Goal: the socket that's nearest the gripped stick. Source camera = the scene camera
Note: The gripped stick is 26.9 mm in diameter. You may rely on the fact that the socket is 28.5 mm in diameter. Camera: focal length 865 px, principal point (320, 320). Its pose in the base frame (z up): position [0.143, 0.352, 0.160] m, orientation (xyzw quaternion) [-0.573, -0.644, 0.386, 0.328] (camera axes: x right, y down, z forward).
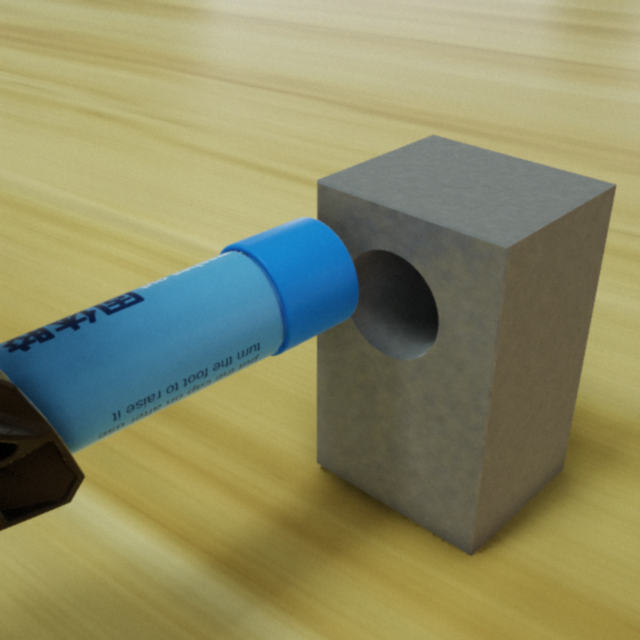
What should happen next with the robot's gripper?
Tilt the gripped stick's rear end 6 deg toward the viewer, pivoting on its leading end. Shift the gripped stick 15.0 mm toward the bottom of the picture and 3.7 mm toward the viewer. Then slide it straight in.
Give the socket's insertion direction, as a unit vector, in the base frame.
[-0.81, 0.58, 0.00]
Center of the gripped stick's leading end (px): (321, 269)
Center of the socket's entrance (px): (389, 305)
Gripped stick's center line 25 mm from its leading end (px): (234, 308)
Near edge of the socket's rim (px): (429, 286)
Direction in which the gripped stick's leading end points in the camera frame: [0.75, -0.37, 0.54]
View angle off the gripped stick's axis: 56 deg
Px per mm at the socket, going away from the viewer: 2.9
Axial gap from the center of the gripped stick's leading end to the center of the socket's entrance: 10.6 mm
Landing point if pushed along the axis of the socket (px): (351, 255)
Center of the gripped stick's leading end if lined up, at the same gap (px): (360, 322)
